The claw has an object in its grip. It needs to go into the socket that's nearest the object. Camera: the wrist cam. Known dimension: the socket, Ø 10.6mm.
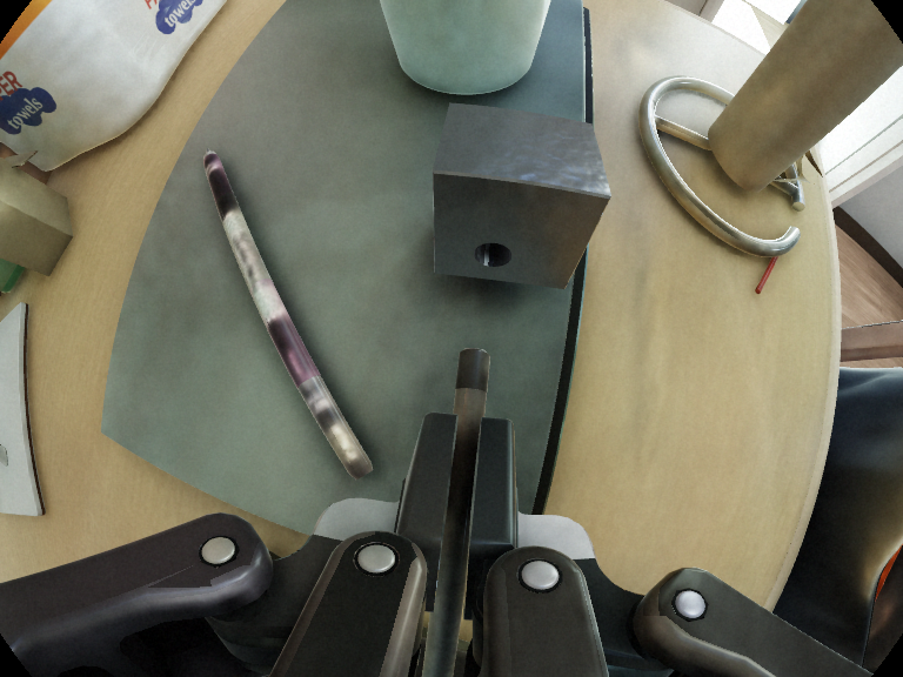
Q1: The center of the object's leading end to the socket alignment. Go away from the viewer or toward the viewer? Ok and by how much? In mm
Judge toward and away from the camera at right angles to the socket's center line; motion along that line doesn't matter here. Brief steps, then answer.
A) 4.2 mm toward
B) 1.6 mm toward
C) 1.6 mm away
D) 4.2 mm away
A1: Leading end at (474, 351), socket at (492, 255)
Gap along the axis ≈ 27.5 mm
Pushed straight in, it lands at (482, 263)
Its miss has a component of 9.1 px away from the viewer
Scale that way ≈ 2.16 px/mm
Offset = 9.1 / 2.16 = 4.2 mm
Answer: A

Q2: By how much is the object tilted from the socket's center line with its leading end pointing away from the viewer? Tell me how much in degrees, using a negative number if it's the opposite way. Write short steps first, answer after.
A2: Leading end at (474, 351)
50 mm back along its center line: (453, 552)
If it were straight, that would be at (452, 557)
The difference has a component of 3.4 px away from the viewer
At about 0.58 px/mm, that's 3.4 / 0.58 = 5.9 mm
Its back end leans asin(5.9 / 50) = 7° that way, so its leading end points toward the viewer
Answer: -7

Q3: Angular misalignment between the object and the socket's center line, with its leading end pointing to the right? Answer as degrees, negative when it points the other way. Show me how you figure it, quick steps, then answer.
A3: Leading end at (474, 351)
50 mm back along its center line: (453, 552)
If it were straight, that would be at (452, 557)
The difference has a component of 0.1 px to the right
At about 4.4 px/mm, that's 0.1 / 4.4 = 0.0 mm
Its back end leans asin(0.0 / 50) = 0° that way
Answer: 0

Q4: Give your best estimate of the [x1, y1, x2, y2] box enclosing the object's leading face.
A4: [459, 346, 490, 355]

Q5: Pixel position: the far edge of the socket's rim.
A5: (491, 266)

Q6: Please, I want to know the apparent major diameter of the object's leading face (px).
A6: 32 px

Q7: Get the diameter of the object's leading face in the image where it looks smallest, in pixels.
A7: 9 px

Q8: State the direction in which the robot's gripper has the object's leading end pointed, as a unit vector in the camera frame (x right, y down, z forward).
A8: [0.11, -0.94, 0.32]

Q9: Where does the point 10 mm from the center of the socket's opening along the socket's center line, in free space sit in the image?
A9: (490, 284)
